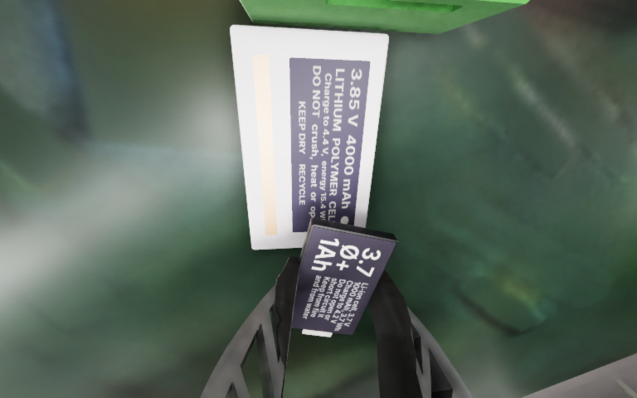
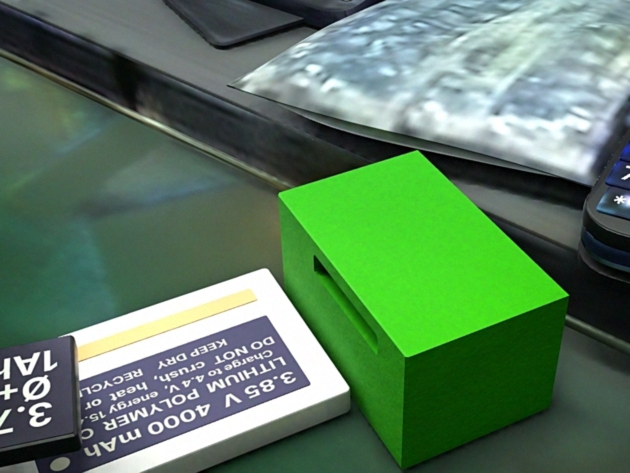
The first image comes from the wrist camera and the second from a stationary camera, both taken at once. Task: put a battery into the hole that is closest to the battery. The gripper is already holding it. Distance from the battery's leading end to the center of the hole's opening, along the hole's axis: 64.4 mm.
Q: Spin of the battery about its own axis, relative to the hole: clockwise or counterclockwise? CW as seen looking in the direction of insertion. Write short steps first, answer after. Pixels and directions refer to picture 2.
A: Across its leading end, its midline runs from [75, 380] to [80, 397]
Matched to the hole, that would run from [75, 380] to [80, 396]
So it's rolled about 2° counterclockwise
Answer: counterclockwise

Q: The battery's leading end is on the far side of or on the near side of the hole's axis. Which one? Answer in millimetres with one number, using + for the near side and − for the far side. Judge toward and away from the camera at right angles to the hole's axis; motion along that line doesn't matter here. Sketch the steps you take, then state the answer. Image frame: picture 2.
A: Picture 2: leading end at [78, 388], hole at [344, 302]
Picture 1: leading end at [355, 228], hole at [393, 4]
Let g be the gap along the axis, d the offset away from picture 2's camera, and s the offset downward in picture 2
s ≈ -1.7 mm
In picture 2 it looks 61.7 mm out along the axis: 0.94 g + 0.33 d = 61.7
In picture 1 it looks -3.2 mm across the axis (right is positive): -0.9 d + 0.44 s = -3.2
Solving: g = 64.7 mm, d = 2.7 mm
Answer: -2.7

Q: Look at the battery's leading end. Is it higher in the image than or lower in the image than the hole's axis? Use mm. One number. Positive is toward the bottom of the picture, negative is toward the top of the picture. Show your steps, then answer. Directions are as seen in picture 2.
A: Leading end at [78, 388], hole at [344, 302]
Gap along the axis ≈ 64.4 mm
Pushed straight in, it lands at [338, 297]
Its miss has a component of 7.0 px toward the top of the picture
Scale that way ≈ 4.17 px/mm
Offset = 7.0 / 4.17 = 1.7 mm
Answer: -1.7

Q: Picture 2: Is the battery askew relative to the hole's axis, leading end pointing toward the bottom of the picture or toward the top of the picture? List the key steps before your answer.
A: Leading end at [78, 388]
10 mm back along its center line: [32, 398]
If it were straight, that would be at [33, 404]
The difference has a component of 6.6 px toward the top of the picture
At about 4.59 px/mm, that's 6.6 / 4.59 = 1.4 mm
Its rear end leans asin(1.4 / 10) = 8° that way, so its leading end points toward the bottom of the picture
Answer: down

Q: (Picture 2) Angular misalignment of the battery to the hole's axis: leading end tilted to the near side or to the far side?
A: near side
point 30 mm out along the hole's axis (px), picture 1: [377, 129]
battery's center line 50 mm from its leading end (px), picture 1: [319, 324]
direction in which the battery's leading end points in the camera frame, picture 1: [0.26, -0.88, -0.40]
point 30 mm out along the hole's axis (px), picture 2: [227, 343]
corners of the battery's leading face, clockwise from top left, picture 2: [73, 332], [78, 348], [83, 451], [77, 434]
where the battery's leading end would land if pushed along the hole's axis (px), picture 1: [380, 4]
